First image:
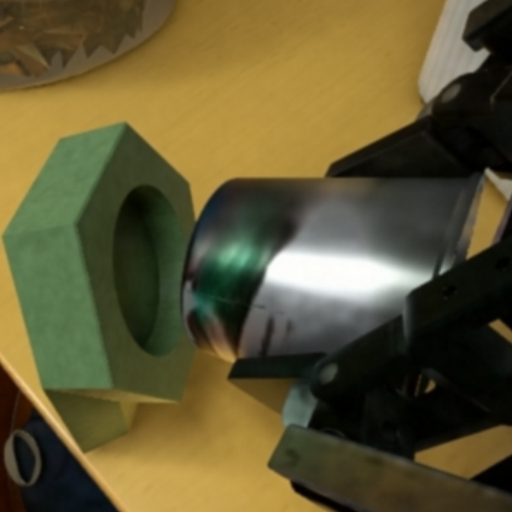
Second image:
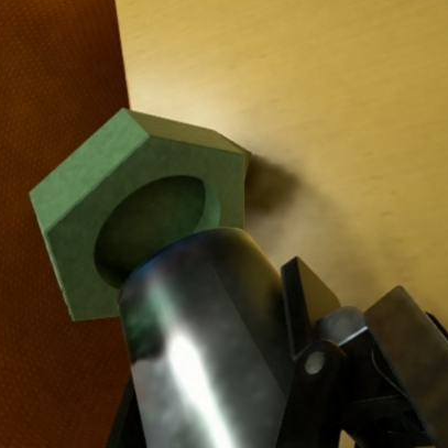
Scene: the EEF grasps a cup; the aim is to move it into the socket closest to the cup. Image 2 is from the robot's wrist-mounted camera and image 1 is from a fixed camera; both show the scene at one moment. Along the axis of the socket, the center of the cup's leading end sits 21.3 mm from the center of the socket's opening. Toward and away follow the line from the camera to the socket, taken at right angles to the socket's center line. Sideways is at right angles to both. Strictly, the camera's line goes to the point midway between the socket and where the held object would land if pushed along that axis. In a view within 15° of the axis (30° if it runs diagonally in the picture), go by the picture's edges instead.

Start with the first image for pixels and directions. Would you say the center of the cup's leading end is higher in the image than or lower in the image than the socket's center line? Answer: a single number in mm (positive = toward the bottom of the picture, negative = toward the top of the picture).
+0.3

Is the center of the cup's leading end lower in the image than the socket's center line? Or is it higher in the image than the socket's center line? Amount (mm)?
0.3 mm lower

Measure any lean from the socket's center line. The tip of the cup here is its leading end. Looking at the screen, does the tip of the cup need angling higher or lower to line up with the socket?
Lower

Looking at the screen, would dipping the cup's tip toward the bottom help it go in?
Yes

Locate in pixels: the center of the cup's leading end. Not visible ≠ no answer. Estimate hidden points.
[217, 265]

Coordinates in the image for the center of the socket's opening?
[156, 271]

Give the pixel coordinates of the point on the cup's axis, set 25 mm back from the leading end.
[296, 280]

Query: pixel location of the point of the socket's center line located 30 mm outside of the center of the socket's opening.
[244, 261]

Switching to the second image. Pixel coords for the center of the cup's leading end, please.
[186, 270]

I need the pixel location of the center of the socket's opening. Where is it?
[162, 235]

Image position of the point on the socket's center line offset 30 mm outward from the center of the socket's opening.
[199, 286]

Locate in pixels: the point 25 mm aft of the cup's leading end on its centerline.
[216, 335]

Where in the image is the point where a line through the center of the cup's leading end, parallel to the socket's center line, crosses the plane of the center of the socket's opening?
[161, 236]

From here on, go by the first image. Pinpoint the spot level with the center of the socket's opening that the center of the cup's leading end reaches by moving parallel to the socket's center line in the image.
[156, 272]

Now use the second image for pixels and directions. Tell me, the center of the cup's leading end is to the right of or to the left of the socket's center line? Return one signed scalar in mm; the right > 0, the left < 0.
-0.3
